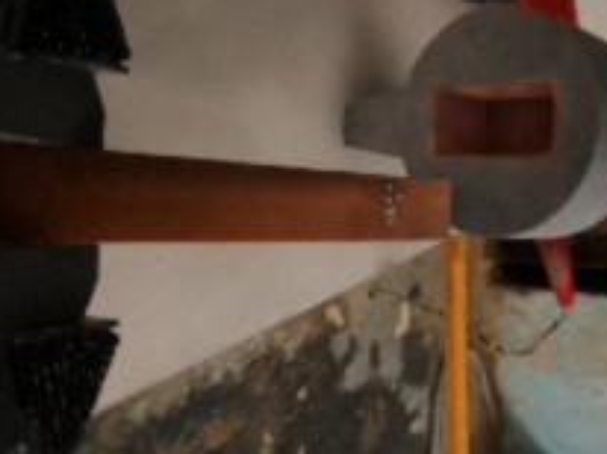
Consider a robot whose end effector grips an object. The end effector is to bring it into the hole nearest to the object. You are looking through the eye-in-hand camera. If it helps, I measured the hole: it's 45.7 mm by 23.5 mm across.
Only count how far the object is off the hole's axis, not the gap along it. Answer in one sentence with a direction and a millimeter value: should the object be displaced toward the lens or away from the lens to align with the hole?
It should be displaced 16.0 mm toward the lens.
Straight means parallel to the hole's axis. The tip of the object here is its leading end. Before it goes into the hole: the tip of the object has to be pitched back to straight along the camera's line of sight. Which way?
Toward the lens
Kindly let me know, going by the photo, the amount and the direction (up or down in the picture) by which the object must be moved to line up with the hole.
Up, 32.1 mm
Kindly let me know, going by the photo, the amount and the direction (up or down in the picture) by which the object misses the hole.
Down, 32.1 mm
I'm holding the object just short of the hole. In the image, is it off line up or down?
down
